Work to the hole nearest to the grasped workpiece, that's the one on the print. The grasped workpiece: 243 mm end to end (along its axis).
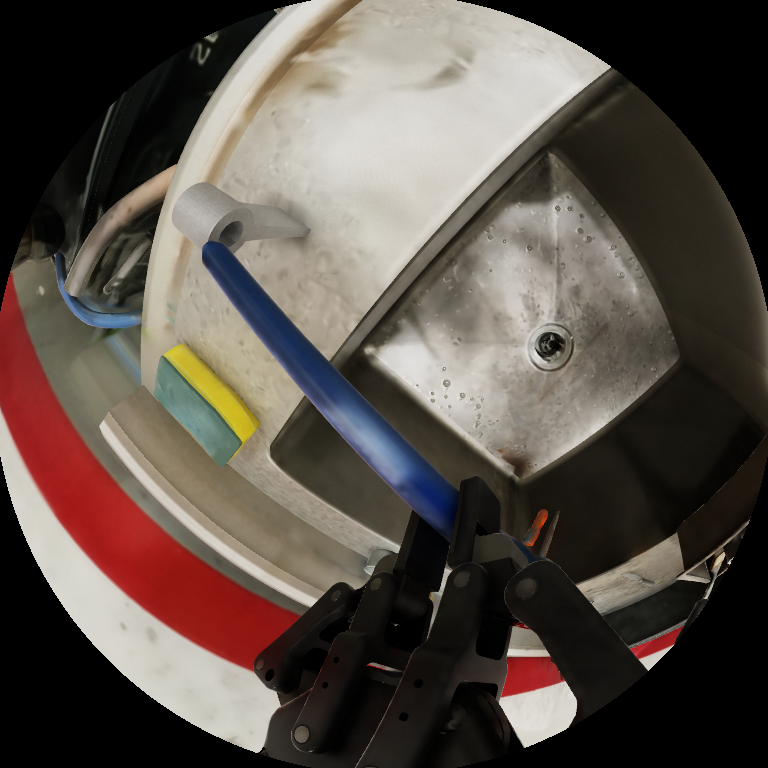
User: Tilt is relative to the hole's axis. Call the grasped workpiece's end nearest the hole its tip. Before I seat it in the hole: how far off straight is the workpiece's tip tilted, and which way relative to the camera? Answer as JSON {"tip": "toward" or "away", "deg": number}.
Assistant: {"tip": "toward", "deg": 3}
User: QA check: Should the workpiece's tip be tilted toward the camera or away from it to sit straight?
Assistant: The tip should be tilted 3° away from the camera.
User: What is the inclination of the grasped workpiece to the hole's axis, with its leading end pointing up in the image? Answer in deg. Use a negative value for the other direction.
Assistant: 9
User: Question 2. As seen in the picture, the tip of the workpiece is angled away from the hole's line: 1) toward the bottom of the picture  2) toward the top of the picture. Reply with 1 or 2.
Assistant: 2
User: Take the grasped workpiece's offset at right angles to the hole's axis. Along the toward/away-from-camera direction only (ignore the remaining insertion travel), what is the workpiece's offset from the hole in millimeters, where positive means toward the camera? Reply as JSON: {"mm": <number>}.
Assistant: {"mm": 9.8}
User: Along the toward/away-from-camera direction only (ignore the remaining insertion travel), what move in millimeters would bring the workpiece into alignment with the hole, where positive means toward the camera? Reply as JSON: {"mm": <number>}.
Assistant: {"mm": -9.8}
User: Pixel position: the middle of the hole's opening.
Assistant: (231, 234)
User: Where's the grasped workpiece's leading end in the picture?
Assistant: (208, 246)
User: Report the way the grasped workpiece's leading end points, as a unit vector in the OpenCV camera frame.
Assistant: [-0.65, -0.74, -0.19]
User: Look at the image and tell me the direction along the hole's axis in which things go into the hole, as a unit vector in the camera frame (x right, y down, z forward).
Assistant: [-0.76, -0.63, -0.14]
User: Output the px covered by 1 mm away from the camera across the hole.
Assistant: 1.5
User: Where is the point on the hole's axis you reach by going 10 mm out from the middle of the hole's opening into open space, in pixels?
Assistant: (247, 247)
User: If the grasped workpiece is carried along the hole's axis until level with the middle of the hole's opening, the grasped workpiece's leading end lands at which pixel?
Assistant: (204, 243)
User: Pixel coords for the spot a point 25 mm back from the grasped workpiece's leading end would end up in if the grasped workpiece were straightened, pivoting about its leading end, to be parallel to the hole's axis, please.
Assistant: (253, 284)
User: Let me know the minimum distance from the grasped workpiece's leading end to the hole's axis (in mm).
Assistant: 12.9
